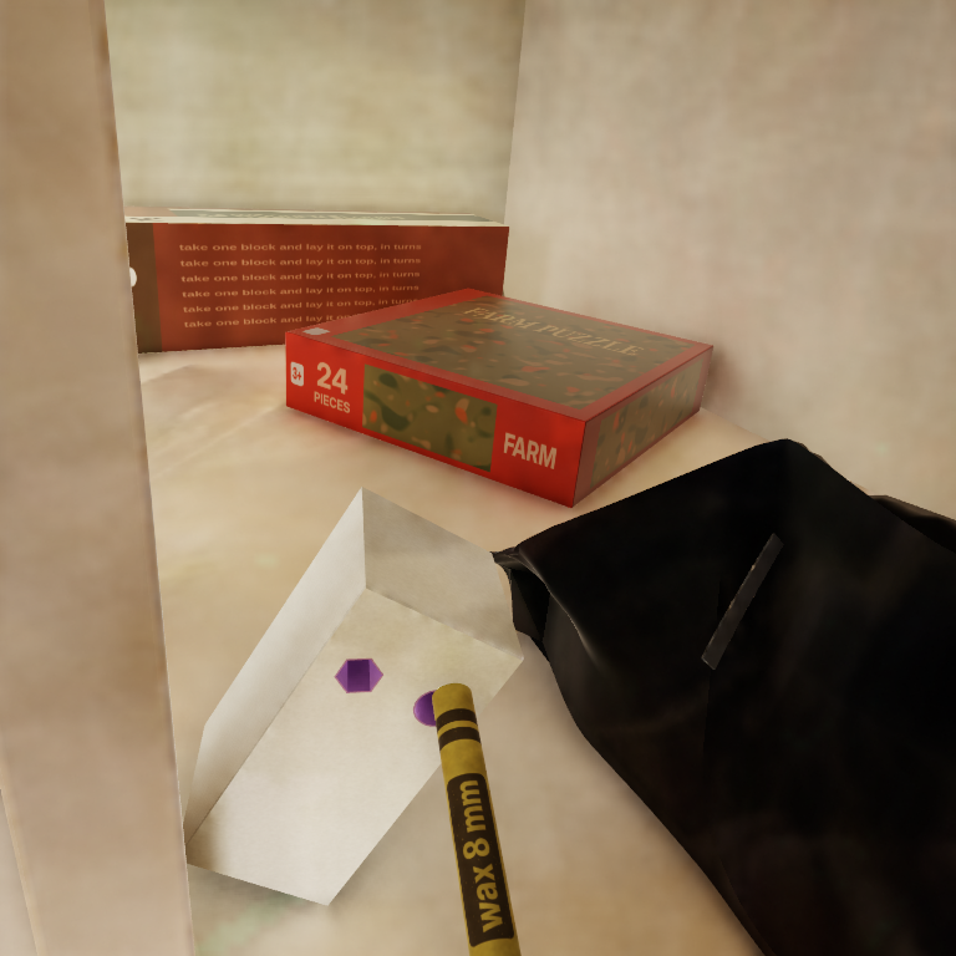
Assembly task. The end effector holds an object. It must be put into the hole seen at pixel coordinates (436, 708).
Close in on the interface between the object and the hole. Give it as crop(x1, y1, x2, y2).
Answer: crop(360, 510, 680, 830)
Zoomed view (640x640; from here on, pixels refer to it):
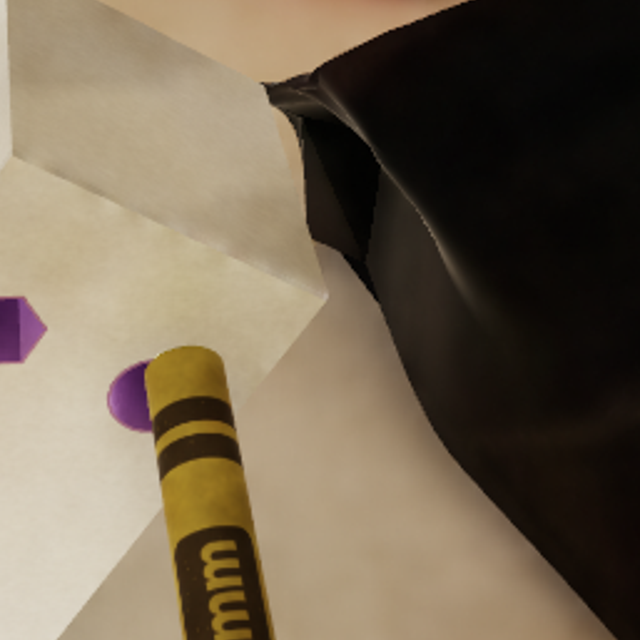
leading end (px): (183, 367)
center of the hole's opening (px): (154, 396)
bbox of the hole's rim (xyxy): [110, 361, 197, 429]
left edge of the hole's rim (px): (110, 404)
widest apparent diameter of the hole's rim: 88 px
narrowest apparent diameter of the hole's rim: 67 px
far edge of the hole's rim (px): (159, 429)
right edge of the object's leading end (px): (223, 360)
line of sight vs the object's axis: 56°
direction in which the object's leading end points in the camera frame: [-0.17, -0.65, 0.74]
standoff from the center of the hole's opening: 12.4 mm
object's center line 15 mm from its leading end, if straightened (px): (202, 475)
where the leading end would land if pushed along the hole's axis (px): (170, 290)
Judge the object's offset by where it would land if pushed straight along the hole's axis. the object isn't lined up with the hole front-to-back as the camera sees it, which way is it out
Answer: forward, toward the camera
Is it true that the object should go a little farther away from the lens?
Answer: Yes
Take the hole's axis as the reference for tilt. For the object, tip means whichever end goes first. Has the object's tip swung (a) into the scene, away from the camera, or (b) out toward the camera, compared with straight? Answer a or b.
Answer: b
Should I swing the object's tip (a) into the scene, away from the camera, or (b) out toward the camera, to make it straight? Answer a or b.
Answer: a
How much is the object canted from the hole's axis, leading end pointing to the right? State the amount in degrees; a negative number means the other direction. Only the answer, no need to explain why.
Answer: 0
